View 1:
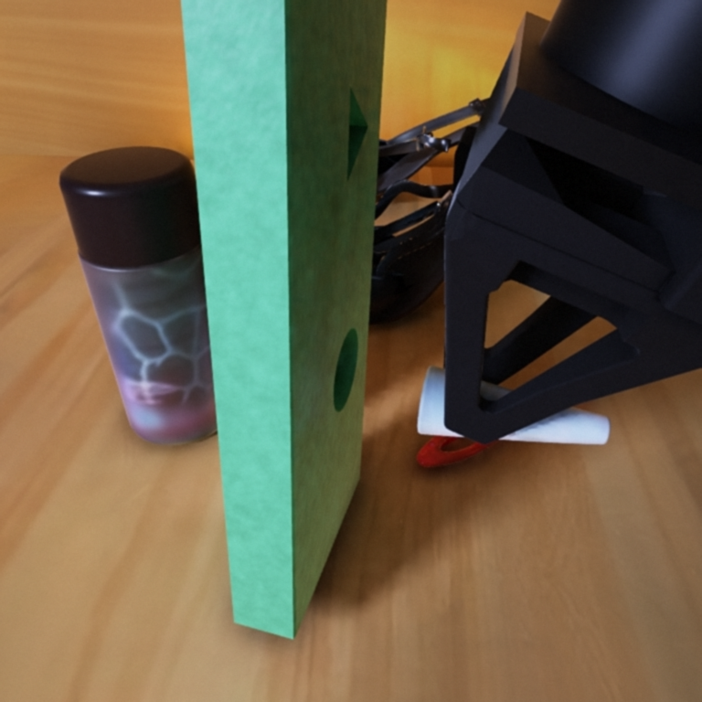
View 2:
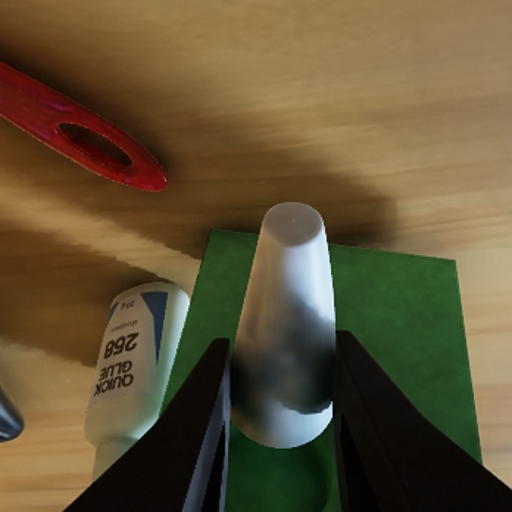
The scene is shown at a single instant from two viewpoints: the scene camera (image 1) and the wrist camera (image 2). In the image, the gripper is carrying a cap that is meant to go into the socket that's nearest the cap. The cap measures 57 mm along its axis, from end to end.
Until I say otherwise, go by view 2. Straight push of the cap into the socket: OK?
No. Move the cap 5.7 mm nearer to the camera. Then guide it straight in.
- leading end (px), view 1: (423, 398)
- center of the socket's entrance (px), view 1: (346, 370)
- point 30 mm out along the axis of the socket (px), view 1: (436, 385)
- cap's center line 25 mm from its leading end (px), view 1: (501, 412)
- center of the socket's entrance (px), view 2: (271, 468)
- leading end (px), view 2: (279, 395)
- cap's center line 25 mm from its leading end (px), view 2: (284, 334)
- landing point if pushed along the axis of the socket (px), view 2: (275, 444)
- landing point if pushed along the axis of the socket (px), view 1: (345, 384)

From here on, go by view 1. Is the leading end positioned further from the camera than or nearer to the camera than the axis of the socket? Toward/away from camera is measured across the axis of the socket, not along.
further
